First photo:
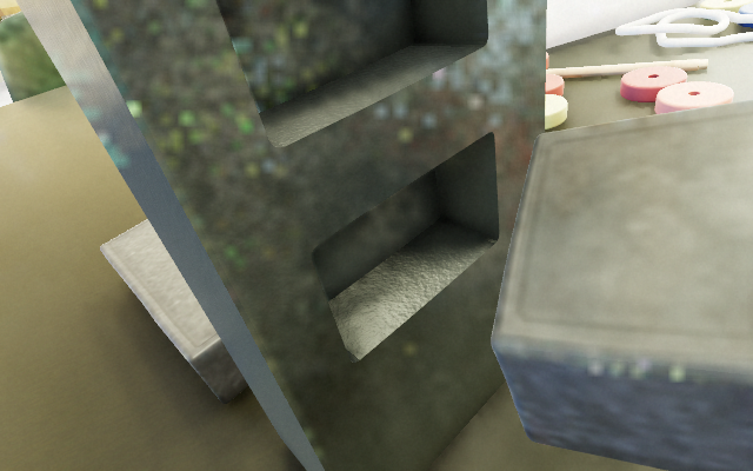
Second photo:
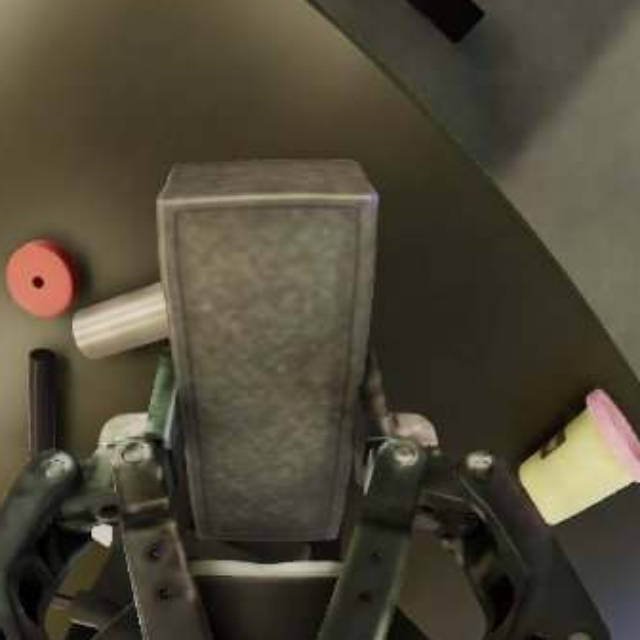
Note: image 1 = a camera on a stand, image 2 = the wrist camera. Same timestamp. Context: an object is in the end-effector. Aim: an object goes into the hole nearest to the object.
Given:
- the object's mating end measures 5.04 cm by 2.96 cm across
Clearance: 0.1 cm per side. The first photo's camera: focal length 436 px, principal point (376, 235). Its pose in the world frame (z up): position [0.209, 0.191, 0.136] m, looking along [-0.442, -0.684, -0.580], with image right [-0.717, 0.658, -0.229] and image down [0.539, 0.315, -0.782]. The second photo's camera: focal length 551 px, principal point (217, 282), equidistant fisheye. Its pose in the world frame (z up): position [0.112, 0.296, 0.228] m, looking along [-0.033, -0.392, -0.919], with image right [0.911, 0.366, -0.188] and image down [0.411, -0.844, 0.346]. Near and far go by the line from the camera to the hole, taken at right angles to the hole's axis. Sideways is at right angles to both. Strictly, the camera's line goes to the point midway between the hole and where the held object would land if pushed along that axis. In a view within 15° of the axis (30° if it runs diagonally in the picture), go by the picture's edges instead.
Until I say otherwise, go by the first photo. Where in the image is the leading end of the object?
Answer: (527, 273)

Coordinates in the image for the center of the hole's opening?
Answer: (425, 244)

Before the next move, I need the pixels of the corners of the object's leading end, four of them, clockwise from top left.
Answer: (530, 131), (553, 235), (523, 443), (478, 345)

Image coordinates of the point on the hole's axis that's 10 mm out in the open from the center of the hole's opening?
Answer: (461, 260)

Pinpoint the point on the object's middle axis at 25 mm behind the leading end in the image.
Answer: (695, 275)

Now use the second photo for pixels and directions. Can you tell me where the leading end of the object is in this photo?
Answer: (267, 511)

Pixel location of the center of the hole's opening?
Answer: (249, 548)

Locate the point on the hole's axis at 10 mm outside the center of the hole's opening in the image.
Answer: (260, 533)

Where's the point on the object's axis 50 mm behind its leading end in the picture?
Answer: (267, 414)

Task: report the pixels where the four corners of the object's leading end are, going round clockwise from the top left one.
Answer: (204, 482), (330, 481), (337, 542), (197, 542)

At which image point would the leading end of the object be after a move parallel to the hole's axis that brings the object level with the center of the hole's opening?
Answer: (242, 546)

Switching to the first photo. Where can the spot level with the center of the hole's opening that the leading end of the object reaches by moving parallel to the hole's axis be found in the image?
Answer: (434, 234)

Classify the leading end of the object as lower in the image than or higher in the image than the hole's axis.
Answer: Higher

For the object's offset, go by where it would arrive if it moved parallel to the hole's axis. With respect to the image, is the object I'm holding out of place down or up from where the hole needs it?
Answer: up

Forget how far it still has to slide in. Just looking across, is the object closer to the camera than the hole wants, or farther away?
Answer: farther away

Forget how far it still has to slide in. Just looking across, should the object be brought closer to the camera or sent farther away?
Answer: closer

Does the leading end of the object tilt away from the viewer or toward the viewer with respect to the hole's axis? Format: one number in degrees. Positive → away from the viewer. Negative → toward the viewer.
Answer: -9

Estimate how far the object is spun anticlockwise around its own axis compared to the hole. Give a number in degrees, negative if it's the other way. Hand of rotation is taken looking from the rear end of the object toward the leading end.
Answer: 10

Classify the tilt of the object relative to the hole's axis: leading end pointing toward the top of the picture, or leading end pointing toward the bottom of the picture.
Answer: Down

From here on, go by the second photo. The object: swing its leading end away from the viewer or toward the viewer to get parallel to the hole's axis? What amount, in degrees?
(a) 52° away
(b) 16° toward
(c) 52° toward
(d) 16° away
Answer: b

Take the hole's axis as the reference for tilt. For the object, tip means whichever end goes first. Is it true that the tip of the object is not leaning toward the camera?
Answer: Yes
